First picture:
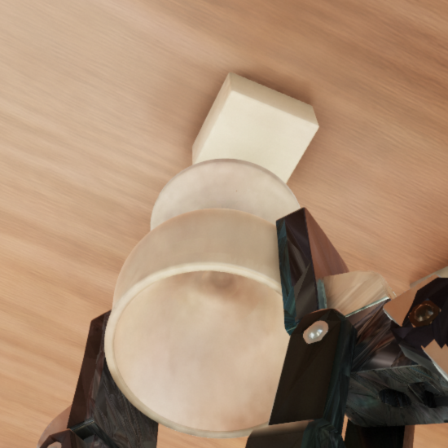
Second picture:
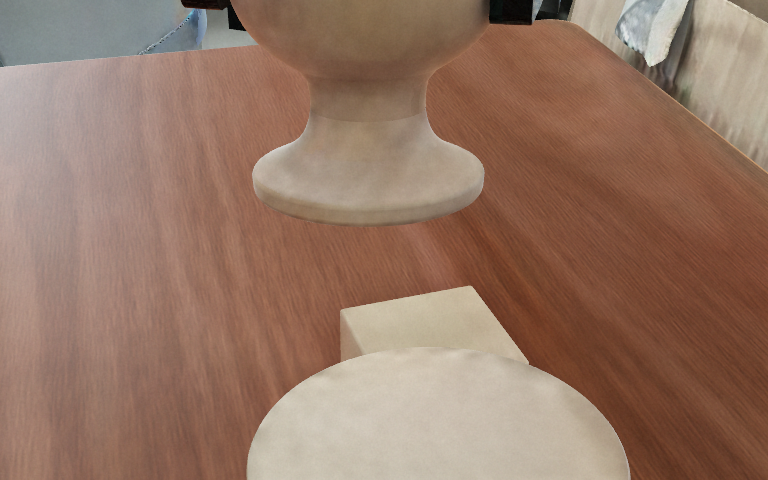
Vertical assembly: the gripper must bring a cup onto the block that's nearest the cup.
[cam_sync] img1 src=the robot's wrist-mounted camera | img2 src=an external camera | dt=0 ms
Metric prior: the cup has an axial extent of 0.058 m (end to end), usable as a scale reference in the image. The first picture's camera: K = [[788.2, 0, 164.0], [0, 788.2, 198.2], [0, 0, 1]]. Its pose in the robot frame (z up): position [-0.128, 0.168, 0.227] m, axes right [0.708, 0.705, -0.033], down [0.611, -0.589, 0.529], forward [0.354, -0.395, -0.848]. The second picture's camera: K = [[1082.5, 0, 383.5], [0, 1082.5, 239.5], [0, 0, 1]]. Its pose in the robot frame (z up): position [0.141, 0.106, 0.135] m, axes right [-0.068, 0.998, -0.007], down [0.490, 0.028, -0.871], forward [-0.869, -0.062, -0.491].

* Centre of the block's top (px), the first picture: (254, 148)
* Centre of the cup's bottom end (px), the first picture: (227, 225)
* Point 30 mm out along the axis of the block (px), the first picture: (262, 200)
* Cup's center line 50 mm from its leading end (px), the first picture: (214, 335)
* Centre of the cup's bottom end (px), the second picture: (368, 187)
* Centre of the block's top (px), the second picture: (431, 333)
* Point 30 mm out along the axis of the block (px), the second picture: (433, 195)
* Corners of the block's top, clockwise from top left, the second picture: (337, 307), (472, 283), (532, 361), (383, 392)
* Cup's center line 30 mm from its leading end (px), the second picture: (366, 22)
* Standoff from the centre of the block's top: 30.7 mm
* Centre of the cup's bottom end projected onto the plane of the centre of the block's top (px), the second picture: (370, 328)
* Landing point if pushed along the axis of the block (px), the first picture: (223, 169)
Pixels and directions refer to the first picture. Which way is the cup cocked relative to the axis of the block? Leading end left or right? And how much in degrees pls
Right, 4.7 degrees
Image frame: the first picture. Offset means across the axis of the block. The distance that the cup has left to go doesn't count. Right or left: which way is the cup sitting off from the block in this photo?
left
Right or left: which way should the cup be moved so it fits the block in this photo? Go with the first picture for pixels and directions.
right
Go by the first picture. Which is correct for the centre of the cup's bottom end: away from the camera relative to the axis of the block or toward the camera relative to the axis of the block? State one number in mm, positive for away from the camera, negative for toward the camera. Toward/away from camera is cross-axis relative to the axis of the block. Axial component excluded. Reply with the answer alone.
6.4
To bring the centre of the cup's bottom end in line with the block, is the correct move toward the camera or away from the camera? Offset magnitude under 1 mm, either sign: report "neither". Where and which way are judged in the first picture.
Toward
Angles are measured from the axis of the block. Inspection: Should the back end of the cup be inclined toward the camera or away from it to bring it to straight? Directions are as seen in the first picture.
The back end should be inclined 5.5° away from the camera.
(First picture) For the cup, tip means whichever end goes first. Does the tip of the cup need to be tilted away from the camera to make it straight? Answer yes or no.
no
